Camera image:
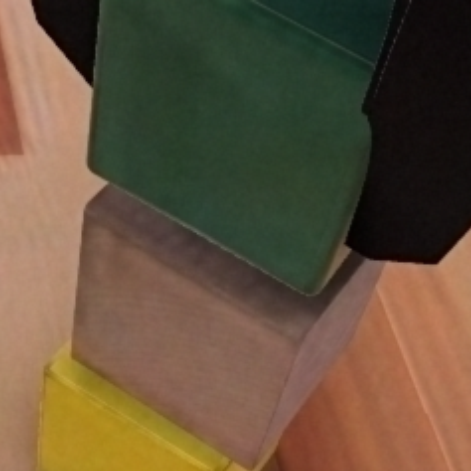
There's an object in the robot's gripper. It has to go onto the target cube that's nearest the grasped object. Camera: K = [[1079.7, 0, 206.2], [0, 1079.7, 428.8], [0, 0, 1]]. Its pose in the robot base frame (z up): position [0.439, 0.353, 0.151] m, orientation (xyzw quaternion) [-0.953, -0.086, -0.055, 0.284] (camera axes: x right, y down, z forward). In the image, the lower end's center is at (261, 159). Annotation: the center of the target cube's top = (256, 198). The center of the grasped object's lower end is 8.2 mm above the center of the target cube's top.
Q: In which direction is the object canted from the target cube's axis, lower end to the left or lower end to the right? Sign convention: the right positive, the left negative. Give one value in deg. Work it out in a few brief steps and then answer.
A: Lower end at (261, 159)
20 mm back along its center line: (304, 6)
If it were straight, that would be at (303, 4)
The difference has a component of 1.6 px to the right
At about 10.5 px/mm, that's 1.6 / 10.5 = 0.2 mm
Its back end leans asin(0.2 / 20) = 1° that way, so its lower end points to the left
Answer: -1

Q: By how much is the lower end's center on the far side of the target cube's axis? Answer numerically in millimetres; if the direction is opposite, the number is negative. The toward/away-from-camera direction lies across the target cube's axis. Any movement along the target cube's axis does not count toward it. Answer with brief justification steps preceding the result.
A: Lower end at (261, 159), target cube at (256, 198)
Gap along the axis ≈ 8.2 mm
Pushed straight on, it lands at (247, 211)
Its miss has a component of 14.7 px nearer to the camera
Scale that way ≈ 6.08 px/mm
Offset = 14.7 / 6.08 = 2.4 mm
Answer: -2.4

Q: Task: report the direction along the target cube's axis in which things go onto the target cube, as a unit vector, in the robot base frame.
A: [0.00, 0.00, -1.00]

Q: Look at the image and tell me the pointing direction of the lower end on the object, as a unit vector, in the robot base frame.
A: [-0.01, 0.01, -1.00]

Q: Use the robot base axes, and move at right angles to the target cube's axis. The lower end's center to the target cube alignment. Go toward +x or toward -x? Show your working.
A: Move to the right ≈ 0.6 mm, along [1.00, -0.08, 0.00]
Move further from the camera ≈ 2.4 mm, along [0.08, 1.00, 0.00]
x: 0.6 × 1.0 + 2.4 × 0.08 = 0.8 mm
Answer: +x

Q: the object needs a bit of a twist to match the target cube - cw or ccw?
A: cw

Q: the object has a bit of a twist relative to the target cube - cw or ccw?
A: ccw

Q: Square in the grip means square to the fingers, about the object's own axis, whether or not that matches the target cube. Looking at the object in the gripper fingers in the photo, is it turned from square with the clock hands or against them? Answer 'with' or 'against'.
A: against
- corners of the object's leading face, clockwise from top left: (79, 171), (218, 36), (428, 149), (313, 305)
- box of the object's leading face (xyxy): [79, 36, 428, 305]
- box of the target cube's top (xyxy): [81, 79, 419, 339]
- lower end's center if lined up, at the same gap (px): (270, 146)
